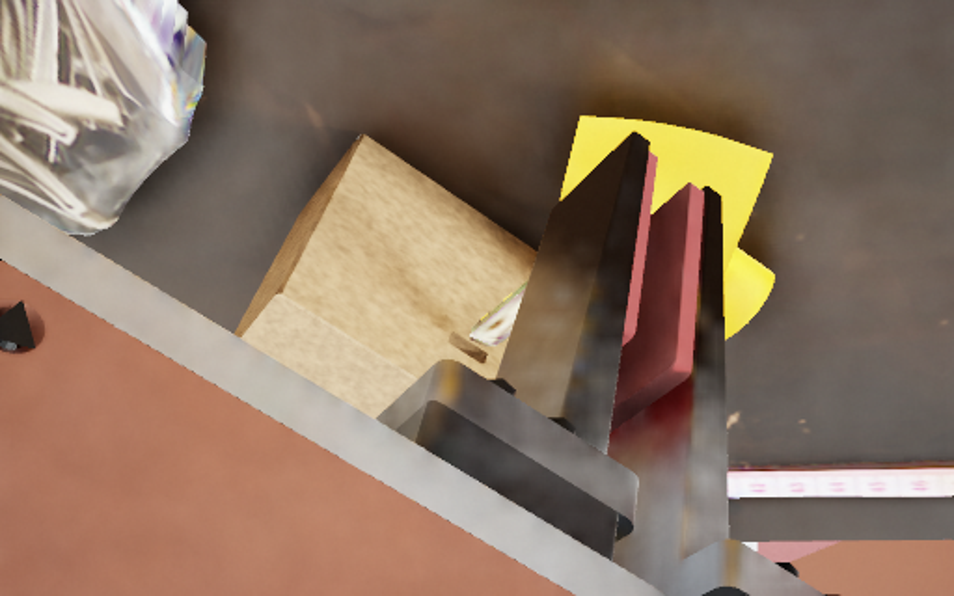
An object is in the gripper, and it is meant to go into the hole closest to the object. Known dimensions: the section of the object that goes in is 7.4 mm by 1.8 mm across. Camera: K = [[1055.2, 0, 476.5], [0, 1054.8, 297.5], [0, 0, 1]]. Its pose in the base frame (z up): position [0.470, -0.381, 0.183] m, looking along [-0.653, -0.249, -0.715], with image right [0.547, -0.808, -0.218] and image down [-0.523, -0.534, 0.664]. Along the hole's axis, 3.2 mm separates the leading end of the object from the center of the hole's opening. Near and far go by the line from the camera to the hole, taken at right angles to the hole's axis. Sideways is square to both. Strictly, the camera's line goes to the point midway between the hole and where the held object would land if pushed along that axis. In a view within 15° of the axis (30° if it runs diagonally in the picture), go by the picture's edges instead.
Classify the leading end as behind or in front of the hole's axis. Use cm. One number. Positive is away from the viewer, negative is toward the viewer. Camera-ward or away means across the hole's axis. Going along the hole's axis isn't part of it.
0.02
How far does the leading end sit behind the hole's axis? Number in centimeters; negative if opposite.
0.02
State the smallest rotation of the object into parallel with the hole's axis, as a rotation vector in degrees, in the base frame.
[0, 5, 0]
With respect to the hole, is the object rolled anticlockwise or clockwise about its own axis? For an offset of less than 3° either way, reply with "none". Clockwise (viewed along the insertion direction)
anticlockwise
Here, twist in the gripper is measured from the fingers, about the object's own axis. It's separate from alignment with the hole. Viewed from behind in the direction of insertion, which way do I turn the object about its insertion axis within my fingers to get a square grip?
Clockwise
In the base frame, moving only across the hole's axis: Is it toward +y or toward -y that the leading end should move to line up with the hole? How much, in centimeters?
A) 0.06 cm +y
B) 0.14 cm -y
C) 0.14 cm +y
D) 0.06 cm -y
A
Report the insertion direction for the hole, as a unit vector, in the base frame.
[-1.00, 0.00, 0.00]
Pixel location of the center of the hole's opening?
(467, 348)
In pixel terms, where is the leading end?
(479, 341)
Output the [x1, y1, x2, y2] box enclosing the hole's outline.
[448, 332, 487, 363]
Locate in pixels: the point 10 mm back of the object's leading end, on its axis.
(506, 319)
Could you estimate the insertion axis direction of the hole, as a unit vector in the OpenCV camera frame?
[-0.55, 0.52, 0.65]
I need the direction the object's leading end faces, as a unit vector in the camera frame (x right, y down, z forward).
[-0.53, 0.46, 0.71]
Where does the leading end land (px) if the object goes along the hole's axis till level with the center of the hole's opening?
(470, 349)
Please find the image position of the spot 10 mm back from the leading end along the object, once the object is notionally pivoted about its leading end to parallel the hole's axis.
(507, 316)
